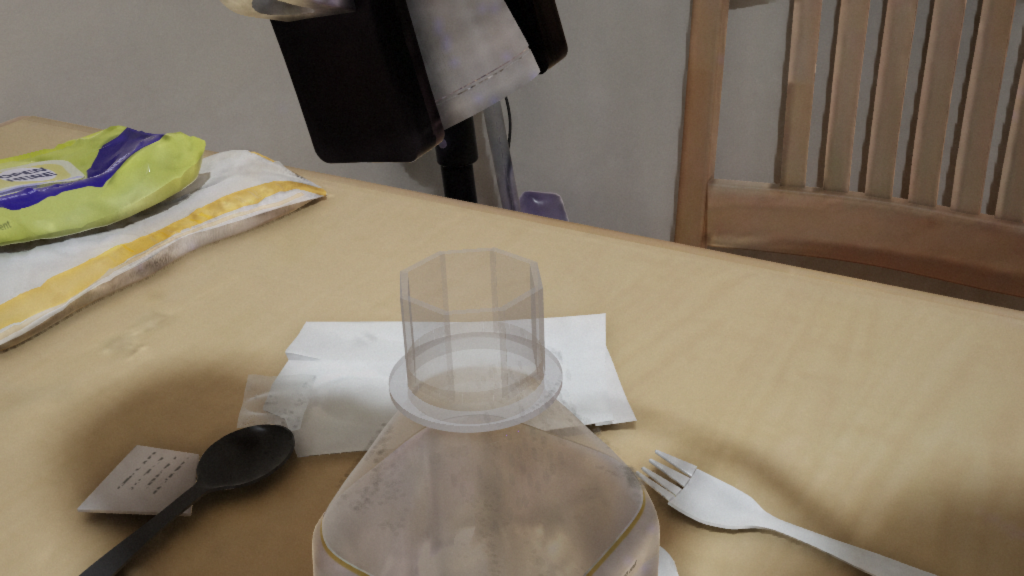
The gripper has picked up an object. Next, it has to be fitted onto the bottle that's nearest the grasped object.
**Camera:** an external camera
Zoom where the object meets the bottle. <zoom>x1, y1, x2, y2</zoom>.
<zoom>260, 10, 680, 430</zoom>
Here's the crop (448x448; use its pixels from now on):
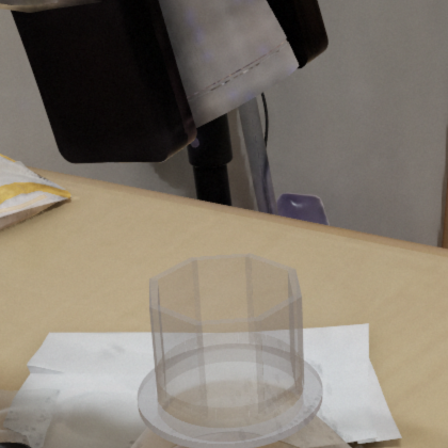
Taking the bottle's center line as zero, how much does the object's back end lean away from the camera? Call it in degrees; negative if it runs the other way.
13
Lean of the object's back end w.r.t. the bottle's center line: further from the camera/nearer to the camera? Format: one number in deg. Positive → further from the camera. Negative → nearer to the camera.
13
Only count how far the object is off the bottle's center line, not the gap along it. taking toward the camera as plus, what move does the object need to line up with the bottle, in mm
+2.9 mm
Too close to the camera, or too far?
Too far.
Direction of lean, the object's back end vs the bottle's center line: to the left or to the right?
left
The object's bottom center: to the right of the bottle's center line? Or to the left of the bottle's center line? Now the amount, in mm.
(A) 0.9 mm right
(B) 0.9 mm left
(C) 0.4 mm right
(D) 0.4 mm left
B
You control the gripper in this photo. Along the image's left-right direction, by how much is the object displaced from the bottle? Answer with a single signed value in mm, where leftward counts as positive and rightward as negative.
+0.9 mm
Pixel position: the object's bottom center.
(207, 110)
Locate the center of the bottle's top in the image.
(224, 287)
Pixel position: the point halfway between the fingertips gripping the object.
(206, 108)
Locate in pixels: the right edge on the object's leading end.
(299, 63)
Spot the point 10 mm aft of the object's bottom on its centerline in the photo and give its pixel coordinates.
(178, 52)
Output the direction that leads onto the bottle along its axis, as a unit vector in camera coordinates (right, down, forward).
[0.04, 0.89, 0.46]
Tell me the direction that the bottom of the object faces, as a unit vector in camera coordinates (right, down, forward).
[0.44, 0.86, 0.25]
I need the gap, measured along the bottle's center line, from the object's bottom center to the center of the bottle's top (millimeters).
30.0 mm
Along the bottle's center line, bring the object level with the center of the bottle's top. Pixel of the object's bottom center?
(218, 279)
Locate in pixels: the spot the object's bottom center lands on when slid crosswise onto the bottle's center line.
(213, 115)
